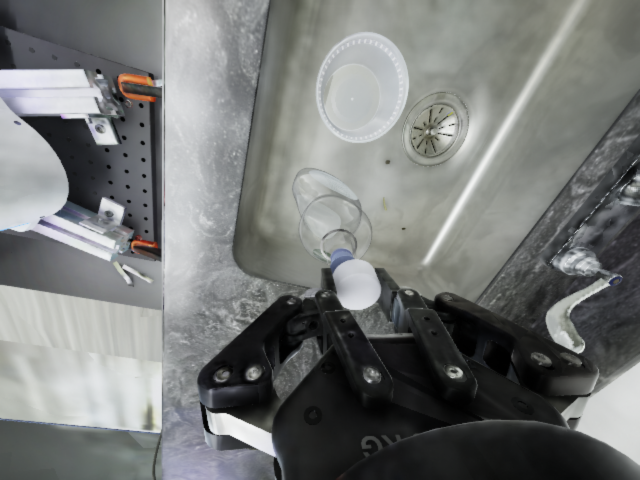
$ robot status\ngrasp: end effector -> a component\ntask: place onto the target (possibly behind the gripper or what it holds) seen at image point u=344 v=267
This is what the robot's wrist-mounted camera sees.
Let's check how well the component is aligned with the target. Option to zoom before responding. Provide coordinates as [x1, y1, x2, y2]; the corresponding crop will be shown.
[300, 220, 400, 320]
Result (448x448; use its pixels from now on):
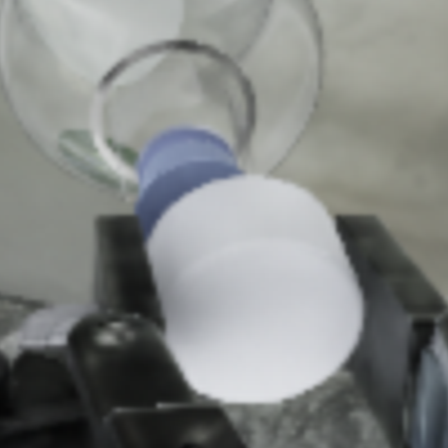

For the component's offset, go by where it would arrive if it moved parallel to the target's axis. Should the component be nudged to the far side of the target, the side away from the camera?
No

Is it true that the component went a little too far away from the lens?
Yes

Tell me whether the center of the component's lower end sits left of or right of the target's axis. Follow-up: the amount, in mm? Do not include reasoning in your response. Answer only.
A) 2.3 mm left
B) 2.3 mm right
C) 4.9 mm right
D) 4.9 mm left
C

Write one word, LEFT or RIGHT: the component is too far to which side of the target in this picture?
RIGHT

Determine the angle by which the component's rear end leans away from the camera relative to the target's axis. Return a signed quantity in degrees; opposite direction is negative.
1
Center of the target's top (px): [198, 214]
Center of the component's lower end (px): [240, 257]
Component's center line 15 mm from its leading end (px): [258, 317]
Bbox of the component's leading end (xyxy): [144, 175, 337, 333]
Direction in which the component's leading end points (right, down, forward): [-0.05, -0.46, 0.89]
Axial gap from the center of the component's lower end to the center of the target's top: 1.7 mm
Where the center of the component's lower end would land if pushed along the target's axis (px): [238, 251]
